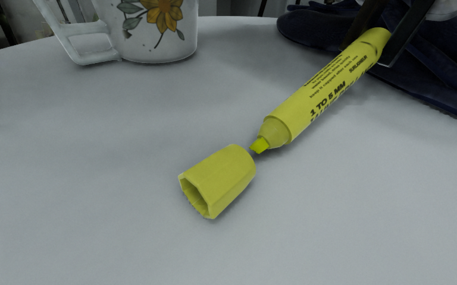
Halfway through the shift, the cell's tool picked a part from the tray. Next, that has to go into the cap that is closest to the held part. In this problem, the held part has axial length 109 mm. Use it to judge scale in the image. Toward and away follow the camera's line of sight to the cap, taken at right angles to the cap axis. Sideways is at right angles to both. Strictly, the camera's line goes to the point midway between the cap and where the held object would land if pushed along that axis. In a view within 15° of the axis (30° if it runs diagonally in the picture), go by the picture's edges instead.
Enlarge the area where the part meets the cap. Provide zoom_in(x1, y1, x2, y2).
zoom_in(210, 90, 310, 190)
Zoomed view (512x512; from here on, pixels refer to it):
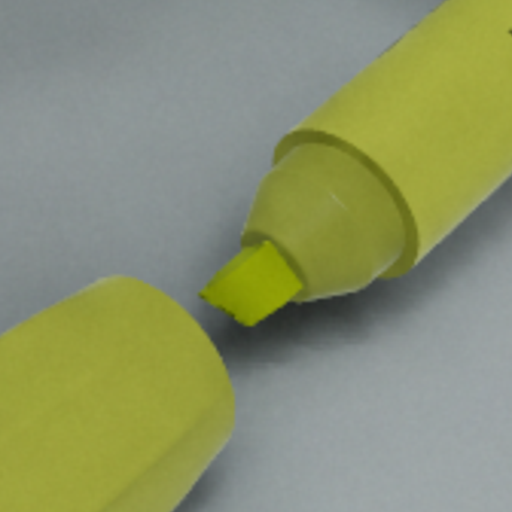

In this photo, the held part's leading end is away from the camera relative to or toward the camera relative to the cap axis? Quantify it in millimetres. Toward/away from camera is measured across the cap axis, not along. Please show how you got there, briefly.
Leading end at (212, 312), cap at (156, 365)
Gap along the axis ≈ 7.2 mm
Pushed straight in, it lands at (154, 357)
Its miss has a component of 3.2 px toward the camera
Scale that way ≈ 6.94 px/mm
Offset = 3.2 / 6.94 = 0.5 mm
Answer: Toward, 0.5 mm

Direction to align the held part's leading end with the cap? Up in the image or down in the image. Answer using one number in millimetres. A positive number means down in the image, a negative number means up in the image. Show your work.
Leading end at (212, 312), cap at (156, 365)
Gap along the axis ≈ 7.2 mm
Pushed straight in, it lands at (154, 357)
Its miss has a component of 7.0 px up in the image
Scale that way ≈ 12.86 px/mm
Offset = 7.0 / 12.86 = 0.5 mm
Answer: 0.5

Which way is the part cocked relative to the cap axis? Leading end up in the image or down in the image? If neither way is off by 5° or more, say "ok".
ok

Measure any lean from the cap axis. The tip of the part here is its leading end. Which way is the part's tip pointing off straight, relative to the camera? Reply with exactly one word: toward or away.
away

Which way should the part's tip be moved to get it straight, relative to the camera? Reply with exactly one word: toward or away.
toward
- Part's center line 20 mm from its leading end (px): (367, 175)
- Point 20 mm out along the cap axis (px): (304, 250)
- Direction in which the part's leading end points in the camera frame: [-0.73, 0.60, -0.33]
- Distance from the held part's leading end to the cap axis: 0.7 mm
